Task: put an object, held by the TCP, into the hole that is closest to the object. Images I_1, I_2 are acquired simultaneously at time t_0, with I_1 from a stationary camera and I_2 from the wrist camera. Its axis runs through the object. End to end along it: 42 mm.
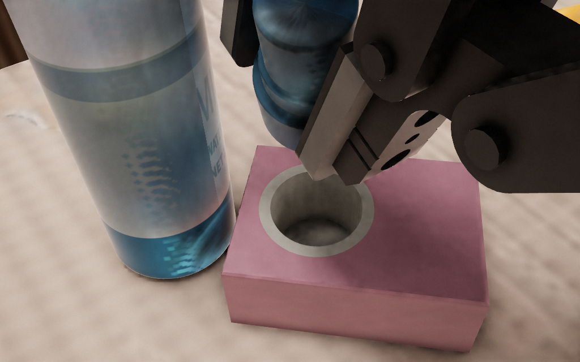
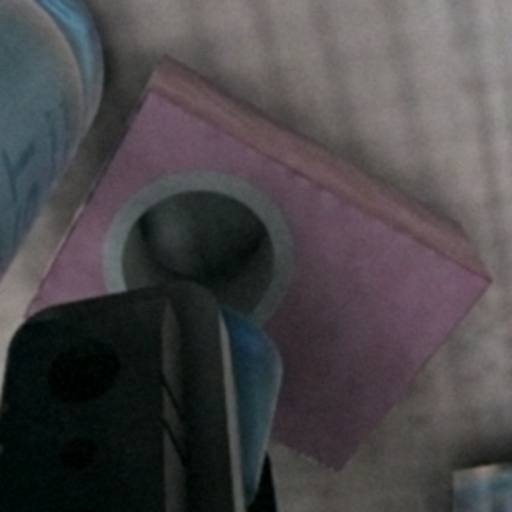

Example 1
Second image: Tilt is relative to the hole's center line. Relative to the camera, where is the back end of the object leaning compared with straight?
Away from the camera
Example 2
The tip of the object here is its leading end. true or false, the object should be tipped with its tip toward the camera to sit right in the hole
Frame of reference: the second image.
false
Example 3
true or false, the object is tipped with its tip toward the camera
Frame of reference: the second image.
true
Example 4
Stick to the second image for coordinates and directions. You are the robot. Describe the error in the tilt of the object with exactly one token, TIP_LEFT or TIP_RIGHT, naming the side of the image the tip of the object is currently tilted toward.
TIP_RIGHT
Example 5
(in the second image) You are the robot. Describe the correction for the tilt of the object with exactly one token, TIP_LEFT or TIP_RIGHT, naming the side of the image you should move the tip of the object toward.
TIP_LEFT
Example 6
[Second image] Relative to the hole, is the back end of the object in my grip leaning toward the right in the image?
No
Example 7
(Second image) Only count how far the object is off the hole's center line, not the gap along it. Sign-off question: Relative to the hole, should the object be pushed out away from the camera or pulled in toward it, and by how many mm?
Out away from the camera, 4 mm
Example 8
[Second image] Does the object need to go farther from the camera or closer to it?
Farther from the camera, by 4 mm.
